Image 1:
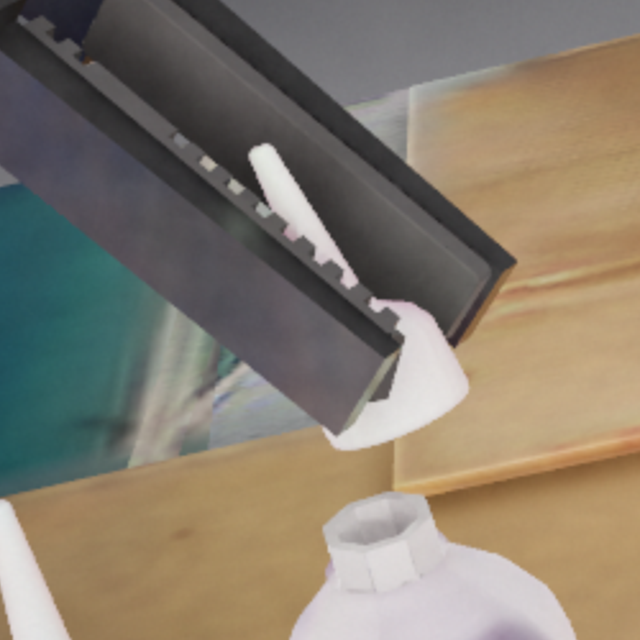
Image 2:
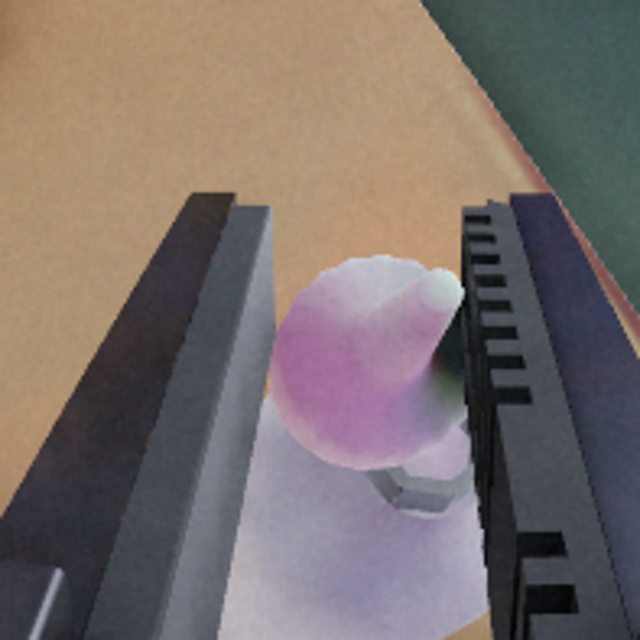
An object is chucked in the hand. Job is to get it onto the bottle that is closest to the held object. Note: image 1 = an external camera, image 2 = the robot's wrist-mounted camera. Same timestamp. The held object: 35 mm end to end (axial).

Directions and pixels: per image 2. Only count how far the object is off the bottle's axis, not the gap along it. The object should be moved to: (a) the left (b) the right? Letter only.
b
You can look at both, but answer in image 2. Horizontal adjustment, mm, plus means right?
7.6 mm
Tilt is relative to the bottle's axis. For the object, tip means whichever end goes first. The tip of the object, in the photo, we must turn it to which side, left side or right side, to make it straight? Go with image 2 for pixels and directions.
right
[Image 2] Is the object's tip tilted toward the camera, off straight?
No.
